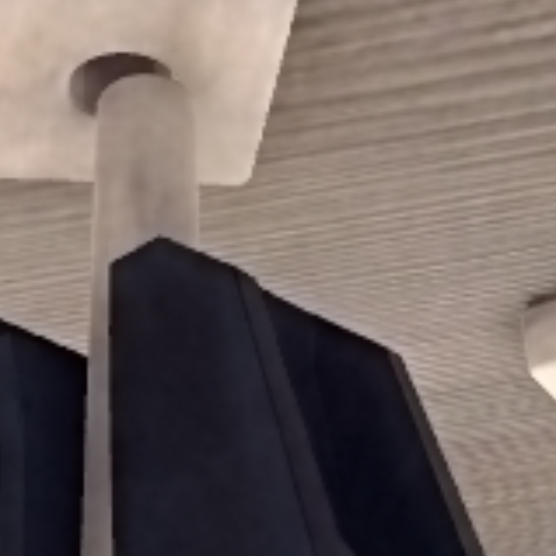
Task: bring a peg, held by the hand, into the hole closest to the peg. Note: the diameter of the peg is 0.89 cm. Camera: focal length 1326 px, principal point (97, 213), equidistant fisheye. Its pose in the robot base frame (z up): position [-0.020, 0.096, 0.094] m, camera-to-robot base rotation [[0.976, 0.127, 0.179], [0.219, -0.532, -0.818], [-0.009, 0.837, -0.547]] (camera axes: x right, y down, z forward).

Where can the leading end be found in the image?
(146, 103)
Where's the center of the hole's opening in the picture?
(122, 90)
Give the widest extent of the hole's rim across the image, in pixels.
106 px
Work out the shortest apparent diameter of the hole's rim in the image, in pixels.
66 px
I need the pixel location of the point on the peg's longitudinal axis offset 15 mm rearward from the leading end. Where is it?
(145, 236)
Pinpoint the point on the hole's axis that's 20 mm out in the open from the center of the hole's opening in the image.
(122, 279)
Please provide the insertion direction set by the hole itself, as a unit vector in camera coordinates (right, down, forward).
[0.01, -0.84, 0.55]
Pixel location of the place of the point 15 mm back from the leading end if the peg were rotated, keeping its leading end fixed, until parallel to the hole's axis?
(148, 243)
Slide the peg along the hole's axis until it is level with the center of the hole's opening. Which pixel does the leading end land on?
(145, 89)
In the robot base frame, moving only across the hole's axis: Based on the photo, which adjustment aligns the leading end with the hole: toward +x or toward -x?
-x
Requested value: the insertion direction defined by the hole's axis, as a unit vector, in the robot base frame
[0.00, 0.00, -1.00]
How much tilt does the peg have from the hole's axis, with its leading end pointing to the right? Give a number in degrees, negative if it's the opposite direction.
0.8
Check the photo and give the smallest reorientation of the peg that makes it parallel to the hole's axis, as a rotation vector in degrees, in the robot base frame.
[4, 2, 0]
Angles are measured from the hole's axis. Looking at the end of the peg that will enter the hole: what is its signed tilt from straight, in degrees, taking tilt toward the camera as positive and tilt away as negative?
-4.4°
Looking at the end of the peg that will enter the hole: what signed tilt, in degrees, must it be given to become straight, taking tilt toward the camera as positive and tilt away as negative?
4.4°
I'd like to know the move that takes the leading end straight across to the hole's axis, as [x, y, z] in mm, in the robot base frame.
[-2.1, -0.6, 0.0]
